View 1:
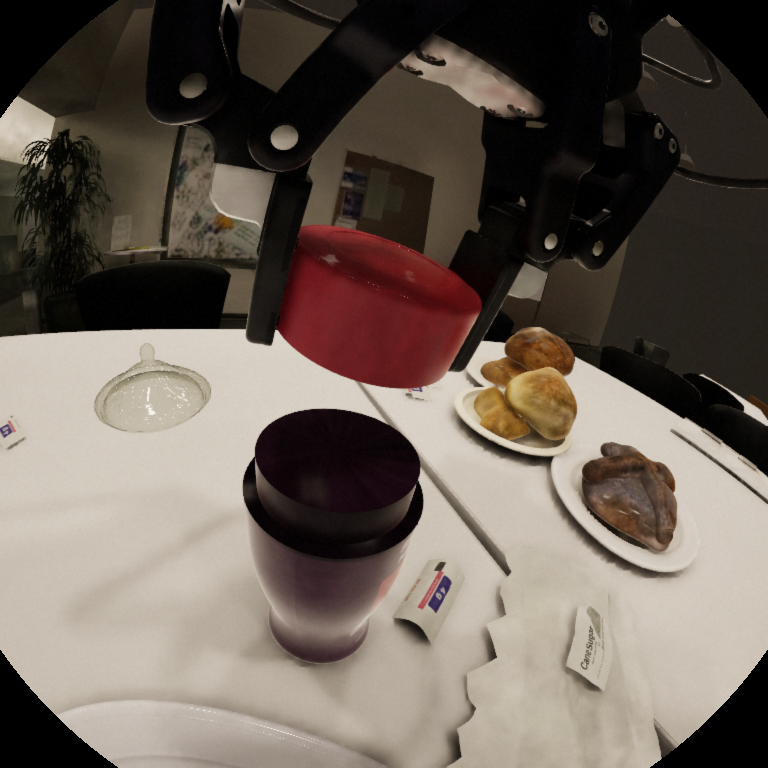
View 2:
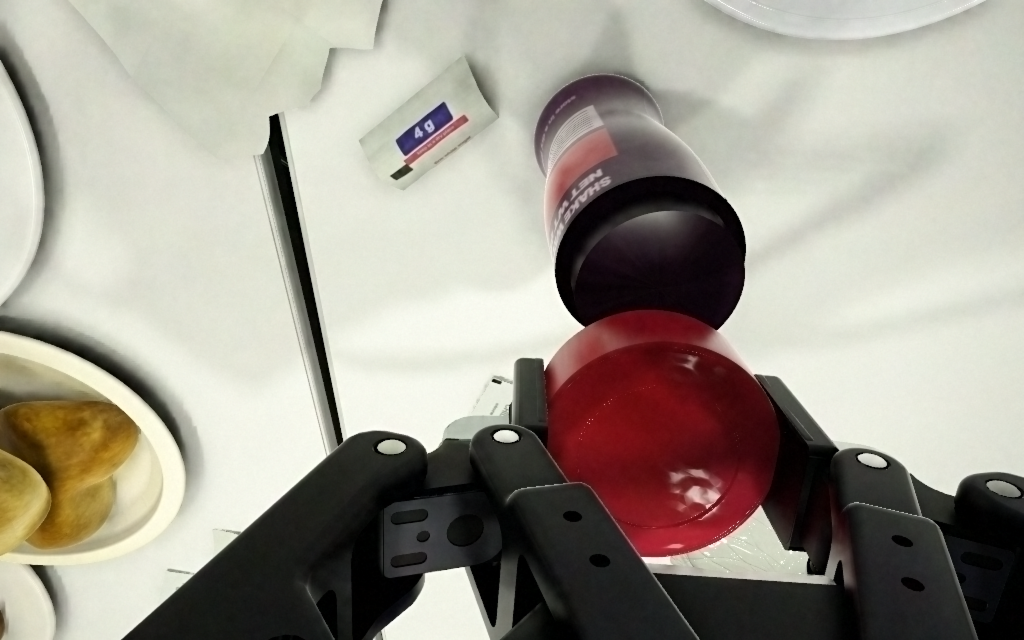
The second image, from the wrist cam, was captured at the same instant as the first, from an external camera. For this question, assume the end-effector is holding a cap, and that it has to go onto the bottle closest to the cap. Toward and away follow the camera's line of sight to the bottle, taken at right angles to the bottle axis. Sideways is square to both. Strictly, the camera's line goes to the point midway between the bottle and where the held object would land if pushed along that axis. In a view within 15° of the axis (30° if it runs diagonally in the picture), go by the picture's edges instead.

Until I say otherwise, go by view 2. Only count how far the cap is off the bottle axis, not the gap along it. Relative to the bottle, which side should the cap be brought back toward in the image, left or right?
Right

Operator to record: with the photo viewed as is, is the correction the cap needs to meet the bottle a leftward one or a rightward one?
Rightward

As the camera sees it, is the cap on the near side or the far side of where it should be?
the far side

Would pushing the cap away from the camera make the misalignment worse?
Yes

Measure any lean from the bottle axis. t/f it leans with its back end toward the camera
true

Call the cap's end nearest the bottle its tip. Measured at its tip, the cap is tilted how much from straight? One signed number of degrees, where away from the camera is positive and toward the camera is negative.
+15.6°

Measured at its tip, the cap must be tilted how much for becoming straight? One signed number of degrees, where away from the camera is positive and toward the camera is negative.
-15.6°
